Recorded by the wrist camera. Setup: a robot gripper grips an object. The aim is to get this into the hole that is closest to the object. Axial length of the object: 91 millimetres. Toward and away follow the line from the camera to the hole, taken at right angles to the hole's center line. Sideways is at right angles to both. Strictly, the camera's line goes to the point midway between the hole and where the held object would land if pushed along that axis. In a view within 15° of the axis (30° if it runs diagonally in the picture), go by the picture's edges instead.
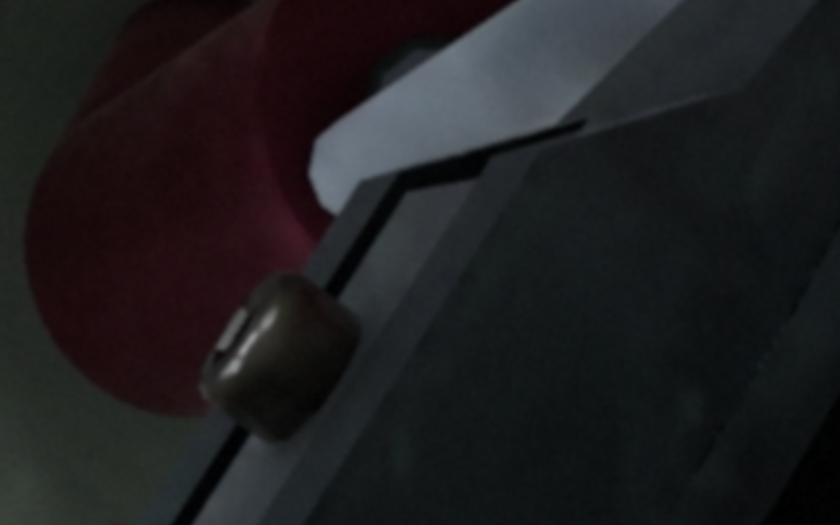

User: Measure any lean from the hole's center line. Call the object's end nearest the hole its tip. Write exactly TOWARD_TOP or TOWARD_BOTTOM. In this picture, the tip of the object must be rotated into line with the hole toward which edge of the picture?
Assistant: TOWARD_TOP

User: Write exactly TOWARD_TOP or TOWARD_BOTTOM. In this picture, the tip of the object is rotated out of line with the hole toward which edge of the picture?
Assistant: TOWARD_BOTTOM

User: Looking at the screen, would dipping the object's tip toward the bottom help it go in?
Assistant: No

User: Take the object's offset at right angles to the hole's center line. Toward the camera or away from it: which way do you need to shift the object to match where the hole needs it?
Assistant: Away

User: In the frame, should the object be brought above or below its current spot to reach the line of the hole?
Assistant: Above

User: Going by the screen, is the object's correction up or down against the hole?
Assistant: The correction is up on the screen.

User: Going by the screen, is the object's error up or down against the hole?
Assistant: The error is down on the screen.
